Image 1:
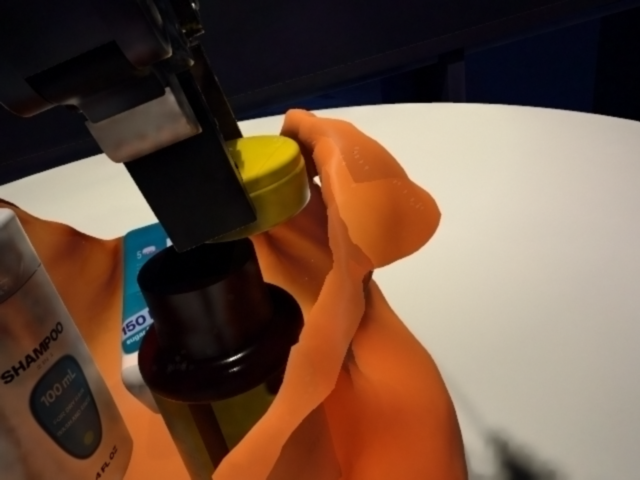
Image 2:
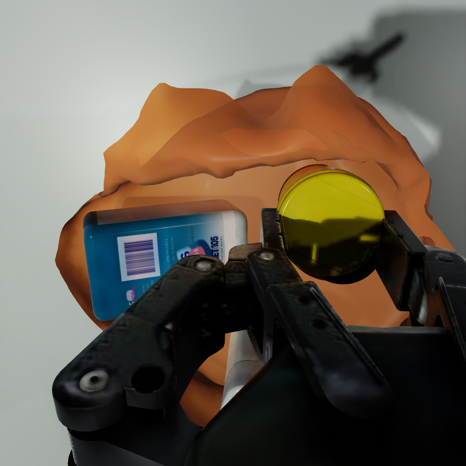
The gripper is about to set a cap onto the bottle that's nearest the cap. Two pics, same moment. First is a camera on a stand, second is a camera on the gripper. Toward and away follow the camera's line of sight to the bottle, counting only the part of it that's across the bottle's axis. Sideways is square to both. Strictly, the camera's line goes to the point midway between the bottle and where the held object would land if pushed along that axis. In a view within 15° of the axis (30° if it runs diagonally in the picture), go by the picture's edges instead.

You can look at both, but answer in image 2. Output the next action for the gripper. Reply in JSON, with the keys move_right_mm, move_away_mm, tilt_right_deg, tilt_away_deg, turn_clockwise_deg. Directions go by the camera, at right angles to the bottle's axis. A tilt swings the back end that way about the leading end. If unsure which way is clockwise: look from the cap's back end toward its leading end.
{"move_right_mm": 0.0, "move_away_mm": 18.4, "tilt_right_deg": 1, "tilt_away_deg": -1, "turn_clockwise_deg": 0}
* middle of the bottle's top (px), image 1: [196, 260]
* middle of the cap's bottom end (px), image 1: [242, 207]
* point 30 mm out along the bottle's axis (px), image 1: [160, 158]
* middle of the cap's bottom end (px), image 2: [325, 217]
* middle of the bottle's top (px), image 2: [344, 248]
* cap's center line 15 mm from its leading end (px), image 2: [331, 227]
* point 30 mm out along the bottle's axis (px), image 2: [359, 273]
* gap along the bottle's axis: 8.1 mm
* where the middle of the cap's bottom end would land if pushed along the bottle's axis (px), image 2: [322, 212]
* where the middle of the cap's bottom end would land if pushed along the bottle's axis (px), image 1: [249, 232]
